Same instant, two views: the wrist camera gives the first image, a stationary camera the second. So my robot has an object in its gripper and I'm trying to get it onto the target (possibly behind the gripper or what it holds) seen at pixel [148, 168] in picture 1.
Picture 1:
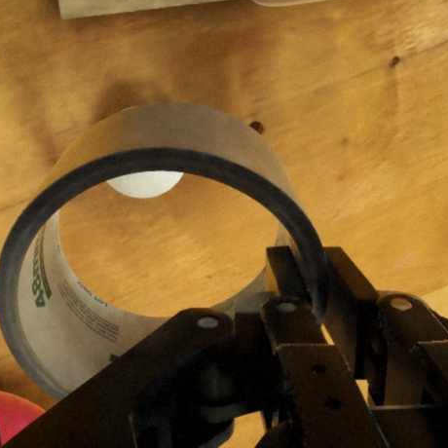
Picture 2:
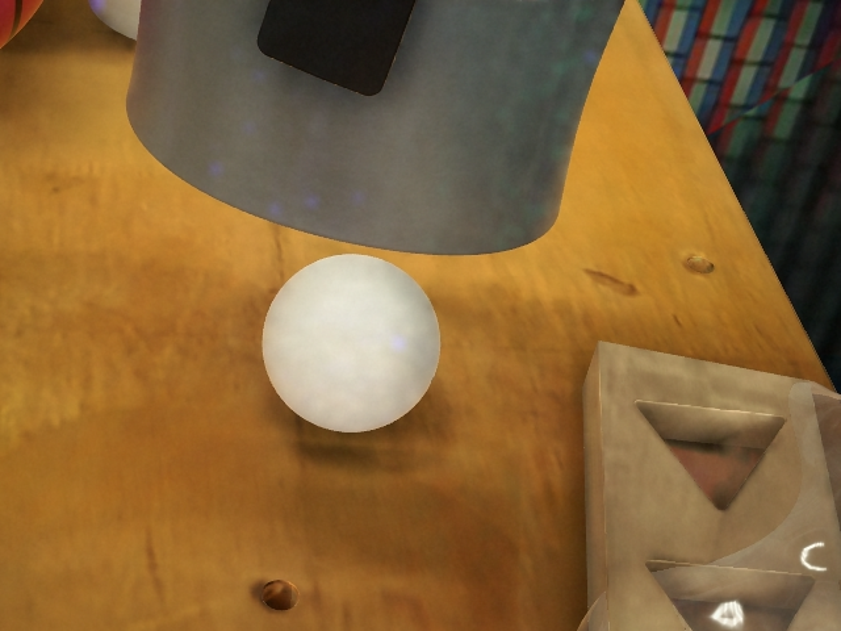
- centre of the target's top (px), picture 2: [364, 275]
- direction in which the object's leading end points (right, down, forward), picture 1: [-0.02, -0.34, 0.94]
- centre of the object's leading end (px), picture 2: [347, 147]
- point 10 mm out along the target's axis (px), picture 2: [372, 239]
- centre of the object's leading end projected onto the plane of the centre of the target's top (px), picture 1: [154, 187]
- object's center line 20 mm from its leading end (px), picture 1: [164, 251]
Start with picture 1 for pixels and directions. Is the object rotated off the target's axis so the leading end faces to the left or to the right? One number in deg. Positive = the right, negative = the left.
11
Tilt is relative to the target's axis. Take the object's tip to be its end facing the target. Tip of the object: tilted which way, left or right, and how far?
11° to the right
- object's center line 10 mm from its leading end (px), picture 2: [358, 101]
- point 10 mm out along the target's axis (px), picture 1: [152, 178]
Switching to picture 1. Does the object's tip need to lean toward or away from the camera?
It needs to lean toward the camera.
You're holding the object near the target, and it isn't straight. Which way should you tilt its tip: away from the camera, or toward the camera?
toward
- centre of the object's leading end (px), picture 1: [167, 224]
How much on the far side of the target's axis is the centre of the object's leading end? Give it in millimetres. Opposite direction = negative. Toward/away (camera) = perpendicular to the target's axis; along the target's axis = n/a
8.6
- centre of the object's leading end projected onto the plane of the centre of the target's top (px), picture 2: [325, 271]
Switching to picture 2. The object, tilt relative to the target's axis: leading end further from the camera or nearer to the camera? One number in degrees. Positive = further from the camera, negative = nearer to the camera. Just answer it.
-12
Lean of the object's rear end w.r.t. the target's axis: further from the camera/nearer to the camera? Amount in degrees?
12° further
